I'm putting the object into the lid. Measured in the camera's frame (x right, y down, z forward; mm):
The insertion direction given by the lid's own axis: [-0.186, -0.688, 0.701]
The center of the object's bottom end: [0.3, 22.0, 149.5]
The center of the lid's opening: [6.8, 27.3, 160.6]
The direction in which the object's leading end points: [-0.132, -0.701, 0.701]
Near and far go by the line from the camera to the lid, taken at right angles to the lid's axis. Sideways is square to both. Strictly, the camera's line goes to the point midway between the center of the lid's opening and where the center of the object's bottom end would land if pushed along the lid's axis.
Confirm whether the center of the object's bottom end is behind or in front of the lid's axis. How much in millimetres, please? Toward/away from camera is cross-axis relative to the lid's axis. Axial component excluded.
in front, 13 mm
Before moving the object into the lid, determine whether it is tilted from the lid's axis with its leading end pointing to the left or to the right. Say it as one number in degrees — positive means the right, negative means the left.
3
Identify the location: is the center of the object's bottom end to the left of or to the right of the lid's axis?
left
